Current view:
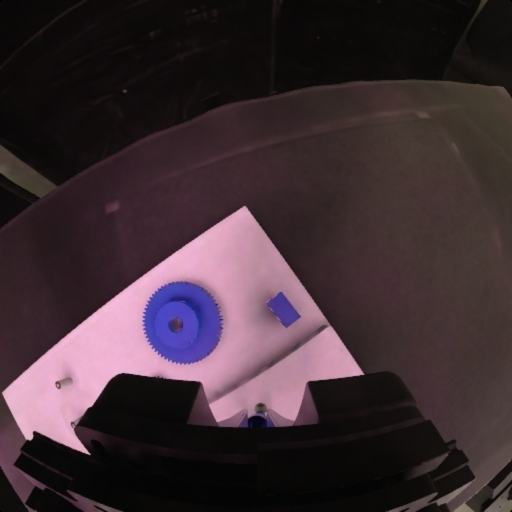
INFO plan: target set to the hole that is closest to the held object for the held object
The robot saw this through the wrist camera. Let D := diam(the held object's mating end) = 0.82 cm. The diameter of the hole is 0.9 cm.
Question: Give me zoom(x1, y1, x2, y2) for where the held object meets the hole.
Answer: zoom(200, 370, 300, 470)
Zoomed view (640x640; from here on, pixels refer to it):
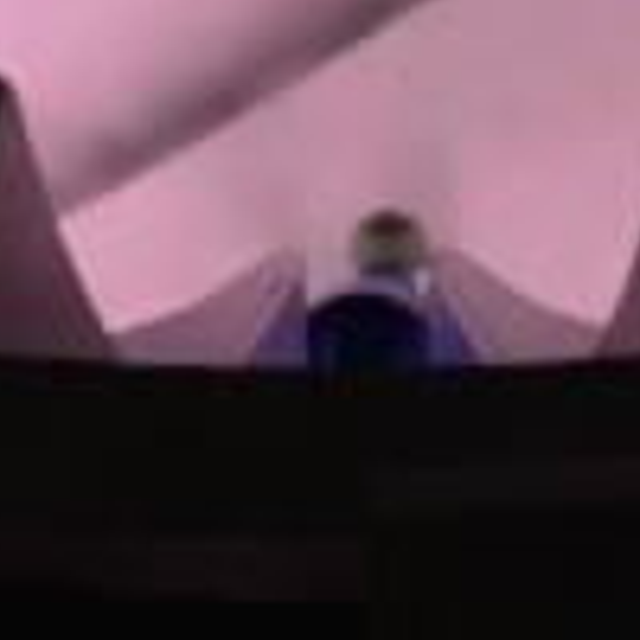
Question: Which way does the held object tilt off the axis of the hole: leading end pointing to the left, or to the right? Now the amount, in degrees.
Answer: 4° right
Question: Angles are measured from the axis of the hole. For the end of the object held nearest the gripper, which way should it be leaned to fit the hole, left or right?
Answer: right
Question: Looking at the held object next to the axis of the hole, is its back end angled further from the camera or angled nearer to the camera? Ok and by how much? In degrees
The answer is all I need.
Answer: 15° nearer
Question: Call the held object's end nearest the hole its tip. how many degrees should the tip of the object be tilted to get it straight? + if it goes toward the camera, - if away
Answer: +15°
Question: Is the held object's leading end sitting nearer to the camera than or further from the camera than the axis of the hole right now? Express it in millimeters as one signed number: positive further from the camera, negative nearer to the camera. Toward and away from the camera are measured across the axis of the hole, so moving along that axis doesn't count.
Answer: 2.4
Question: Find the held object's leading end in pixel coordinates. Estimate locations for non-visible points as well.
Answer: (384, 297)
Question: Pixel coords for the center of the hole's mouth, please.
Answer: (388, 247)
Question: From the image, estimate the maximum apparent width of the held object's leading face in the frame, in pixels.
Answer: 76
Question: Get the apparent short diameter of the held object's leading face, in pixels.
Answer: 69
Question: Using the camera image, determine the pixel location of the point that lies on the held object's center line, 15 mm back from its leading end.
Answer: (372, 326)
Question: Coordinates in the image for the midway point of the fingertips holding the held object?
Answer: (361, 280)
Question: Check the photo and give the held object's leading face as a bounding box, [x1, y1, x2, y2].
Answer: [346, 262, 422, 332]
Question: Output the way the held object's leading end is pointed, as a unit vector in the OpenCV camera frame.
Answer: [0.09, 0.42, 0.90]
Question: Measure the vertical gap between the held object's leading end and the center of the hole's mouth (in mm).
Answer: 8.4
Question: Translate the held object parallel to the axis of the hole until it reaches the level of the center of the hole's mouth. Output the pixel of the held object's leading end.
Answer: (383, 266)
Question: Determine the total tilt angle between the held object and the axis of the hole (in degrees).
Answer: 15
